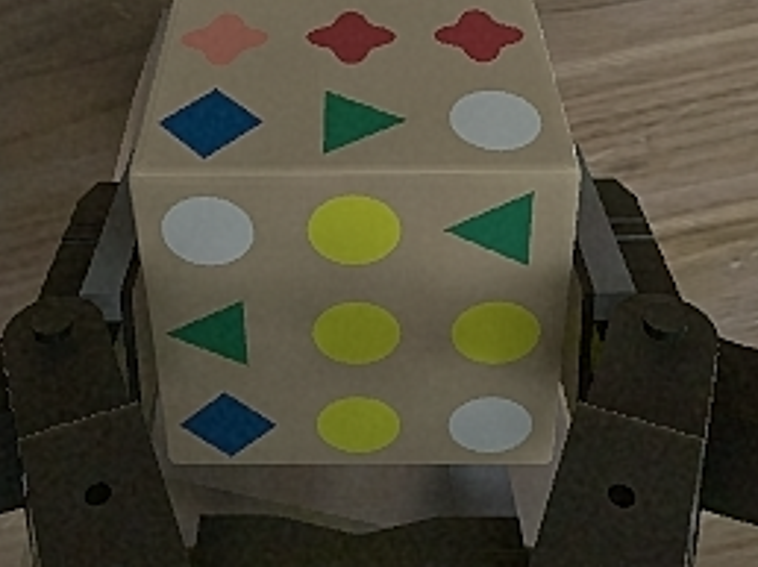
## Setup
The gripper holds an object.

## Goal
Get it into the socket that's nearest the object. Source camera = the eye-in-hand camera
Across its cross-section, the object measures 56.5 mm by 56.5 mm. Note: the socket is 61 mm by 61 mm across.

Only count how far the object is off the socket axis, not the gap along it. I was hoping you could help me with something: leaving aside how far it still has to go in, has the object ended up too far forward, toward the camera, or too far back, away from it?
forward
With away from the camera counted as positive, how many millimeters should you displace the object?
4 mm
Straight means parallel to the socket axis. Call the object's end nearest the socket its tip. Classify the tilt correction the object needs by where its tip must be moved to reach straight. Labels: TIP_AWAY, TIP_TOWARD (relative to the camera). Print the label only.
TIP_TOWARD
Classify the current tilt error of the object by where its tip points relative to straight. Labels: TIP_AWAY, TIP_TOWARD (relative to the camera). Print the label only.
TIP_AWAY
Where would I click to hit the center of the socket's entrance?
[333, 357]
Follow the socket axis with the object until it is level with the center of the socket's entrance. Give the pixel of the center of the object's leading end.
[328, 374]
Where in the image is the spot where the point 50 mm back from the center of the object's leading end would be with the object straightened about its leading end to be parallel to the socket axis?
[465, 68]
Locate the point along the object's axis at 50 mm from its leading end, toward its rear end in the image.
[352, 72]
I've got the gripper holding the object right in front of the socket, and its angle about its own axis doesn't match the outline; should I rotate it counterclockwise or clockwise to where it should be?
Rotate it 2° counterclockwise.
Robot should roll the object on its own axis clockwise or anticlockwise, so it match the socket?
anticlockwise
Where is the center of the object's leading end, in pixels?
[357, 310]
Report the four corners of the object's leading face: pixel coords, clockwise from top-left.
[211, 192], [502, 190], [553, 468], [168, 467]
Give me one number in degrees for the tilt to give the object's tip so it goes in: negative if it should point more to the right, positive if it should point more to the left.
+17°
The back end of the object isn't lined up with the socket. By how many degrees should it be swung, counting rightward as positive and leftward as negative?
+17°
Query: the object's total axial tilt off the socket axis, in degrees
21°
